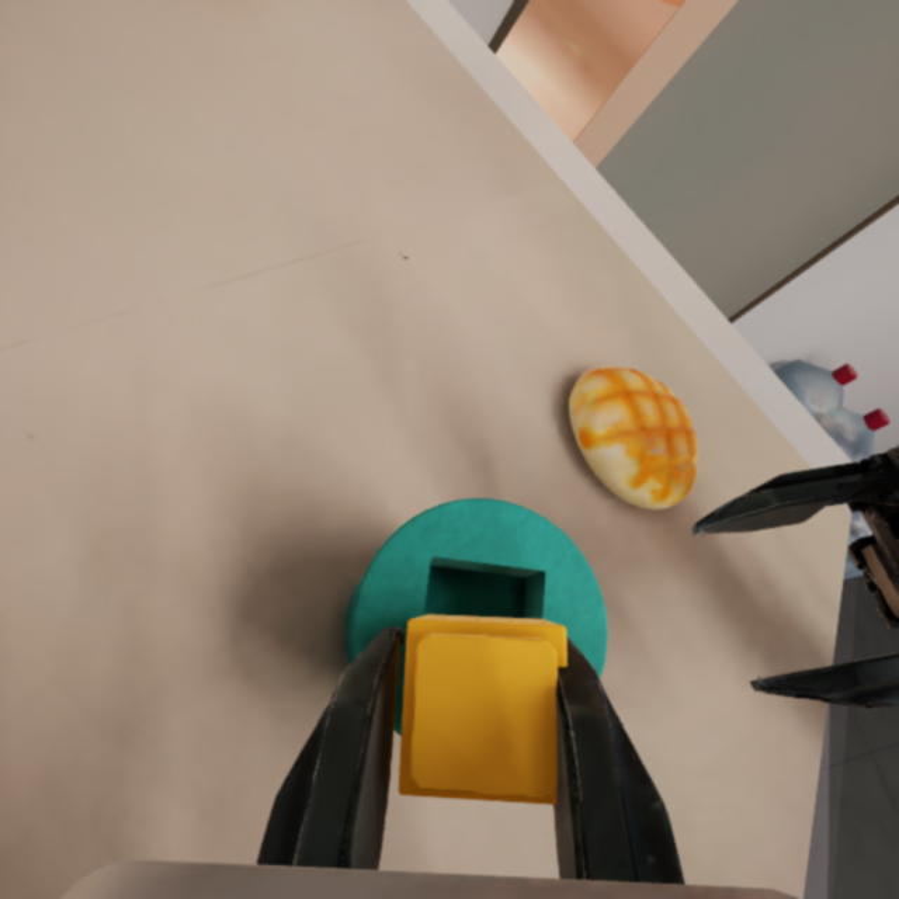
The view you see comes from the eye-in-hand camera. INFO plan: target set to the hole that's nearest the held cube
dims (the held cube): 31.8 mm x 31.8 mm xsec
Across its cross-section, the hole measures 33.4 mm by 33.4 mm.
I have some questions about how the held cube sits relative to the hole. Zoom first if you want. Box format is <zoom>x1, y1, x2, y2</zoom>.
<zoom>300, 440, 750, 890</zoom>
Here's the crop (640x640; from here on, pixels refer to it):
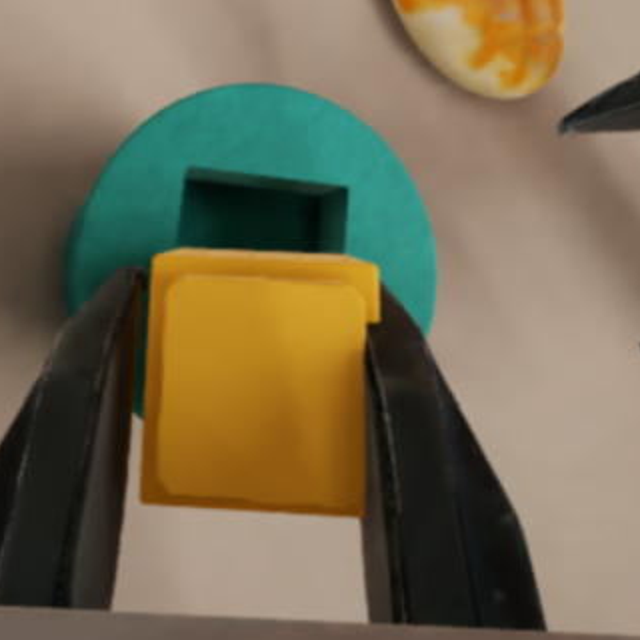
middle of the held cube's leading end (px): (261,342)
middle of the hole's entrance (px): (259,261)
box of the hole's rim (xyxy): [163, 165, 349, 363]
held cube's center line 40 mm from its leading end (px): (261,383)
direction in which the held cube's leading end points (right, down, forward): [0.06, 0.25, 0.97]
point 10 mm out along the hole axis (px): (267,261)
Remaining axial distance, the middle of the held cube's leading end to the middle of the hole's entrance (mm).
Unclear when looking along the axis: probably 0 to 16 mm. A look from the side would help.
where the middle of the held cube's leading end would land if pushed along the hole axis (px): (254,338)
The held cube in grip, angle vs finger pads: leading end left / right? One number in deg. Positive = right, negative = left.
0.0
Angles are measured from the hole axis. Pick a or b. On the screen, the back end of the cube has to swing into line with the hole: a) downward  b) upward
b
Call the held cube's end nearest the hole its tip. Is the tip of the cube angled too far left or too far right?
Too far right
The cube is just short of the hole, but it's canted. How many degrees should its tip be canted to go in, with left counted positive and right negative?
+8.2°
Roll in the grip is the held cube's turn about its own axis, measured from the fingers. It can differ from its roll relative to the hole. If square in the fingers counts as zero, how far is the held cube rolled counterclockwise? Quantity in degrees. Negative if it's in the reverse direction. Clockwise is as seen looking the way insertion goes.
-0.7
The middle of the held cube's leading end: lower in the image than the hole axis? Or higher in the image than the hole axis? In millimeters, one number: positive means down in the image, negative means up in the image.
14.0
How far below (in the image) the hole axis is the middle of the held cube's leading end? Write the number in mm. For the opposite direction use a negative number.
14.0
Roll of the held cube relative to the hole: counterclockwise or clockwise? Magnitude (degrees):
counterclockwise, 4.6 deg
